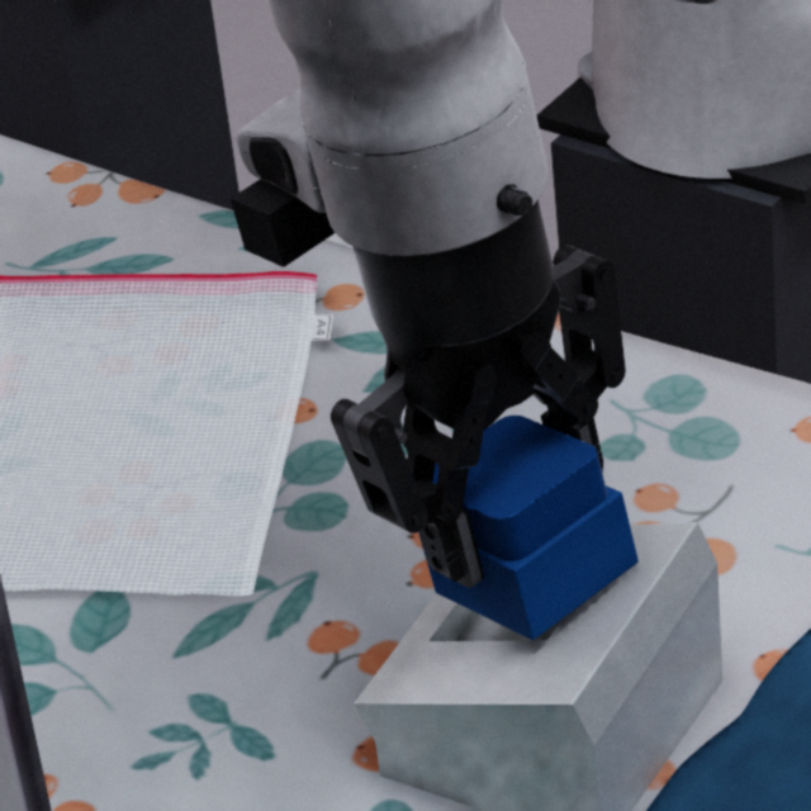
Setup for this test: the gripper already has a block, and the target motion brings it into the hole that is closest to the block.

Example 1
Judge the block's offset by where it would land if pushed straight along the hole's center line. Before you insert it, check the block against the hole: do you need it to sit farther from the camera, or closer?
Farther
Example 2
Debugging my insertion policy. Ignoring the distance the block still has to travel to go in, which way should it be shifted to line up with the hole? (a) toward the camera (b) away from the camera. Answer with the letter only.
b
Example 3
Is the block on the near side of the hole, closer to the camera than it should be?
Yes
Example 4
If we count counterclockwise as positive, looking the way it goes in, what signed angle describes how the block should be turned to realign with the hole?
18°
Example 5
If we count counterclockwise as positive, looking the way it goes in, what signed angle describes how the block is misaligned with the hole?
-18°
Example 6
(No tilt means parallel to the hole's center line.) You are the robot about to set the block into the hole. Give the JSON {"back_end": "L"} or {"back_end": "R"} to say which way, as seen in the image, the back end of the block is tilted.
{"back_end": "R"}
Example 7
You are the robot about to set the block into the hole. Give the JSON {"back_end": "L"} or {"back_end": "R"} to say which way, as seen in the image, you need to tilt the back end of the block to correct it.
{"back_end": "L"}
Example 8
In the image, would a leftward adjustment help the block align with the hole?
Yes
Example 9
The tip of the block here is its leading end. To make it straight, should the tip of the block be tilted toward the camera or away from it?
The tip should be tilted 6° toward the camera.
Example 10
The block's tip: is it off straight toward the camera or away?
Away, by 6°.
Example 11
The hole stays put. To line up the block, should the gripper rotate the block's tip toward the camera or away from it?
Rotate the tip 6° toward the camera.
